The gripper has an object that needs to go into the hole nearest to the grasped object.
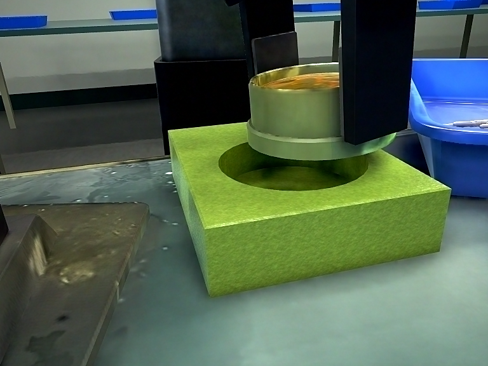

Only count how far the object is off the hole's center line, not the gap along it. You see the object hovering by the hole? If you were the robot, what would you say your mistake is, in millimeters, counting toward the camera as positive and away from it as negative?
-9.7 mm
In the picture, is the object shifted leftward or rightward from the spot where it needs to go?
It's shifted rightward.
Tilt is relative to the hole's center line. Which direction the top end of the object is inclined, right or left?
It is inclined to the left.
